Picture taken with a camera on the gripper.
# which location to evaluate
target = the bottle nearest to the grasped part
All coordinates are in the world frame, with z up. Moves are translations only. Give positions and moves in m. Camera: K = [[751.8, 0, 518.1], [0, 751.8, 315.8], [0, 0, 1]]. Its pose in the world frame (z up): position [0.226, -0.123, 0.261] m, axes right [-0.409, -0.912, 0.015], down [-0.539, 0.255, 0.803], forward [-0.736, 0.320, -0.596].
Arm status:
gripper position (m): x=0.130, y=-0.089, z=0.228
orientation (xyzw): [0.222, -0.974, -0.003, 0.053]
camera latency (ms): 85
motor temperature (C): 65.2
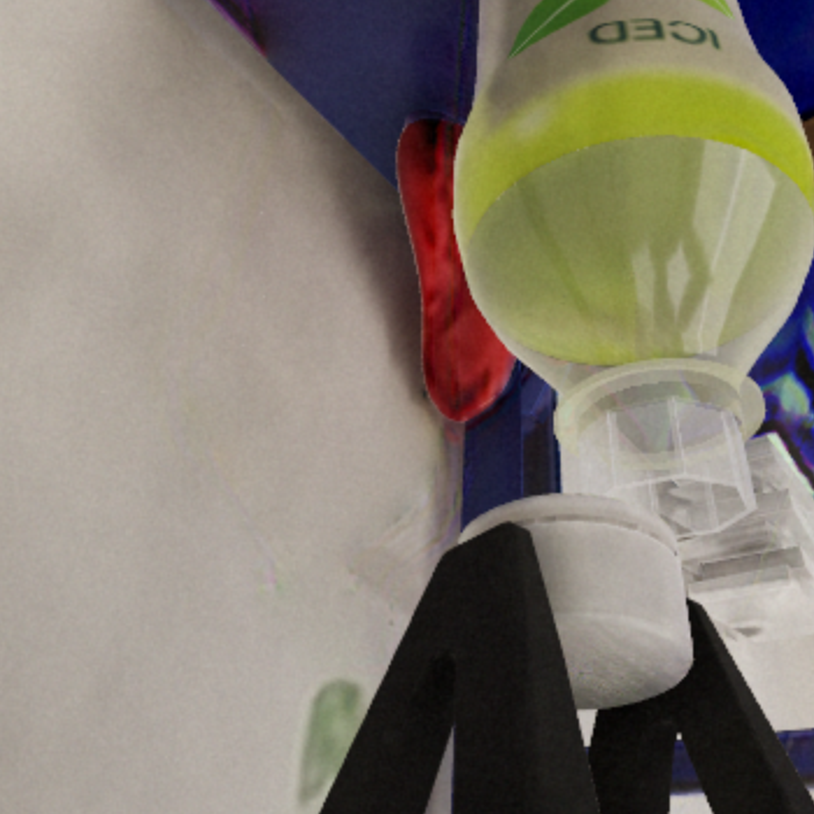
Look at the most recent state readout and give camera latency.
85 ms

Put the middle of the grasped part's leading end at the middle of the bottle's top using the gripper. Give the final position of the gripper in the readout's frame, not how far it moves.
x=0.126, y=-0.104, z=0.223

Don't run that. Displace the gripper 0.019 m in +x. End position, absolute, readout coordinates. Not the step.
x=0.149, y=-0.089, z=0.228
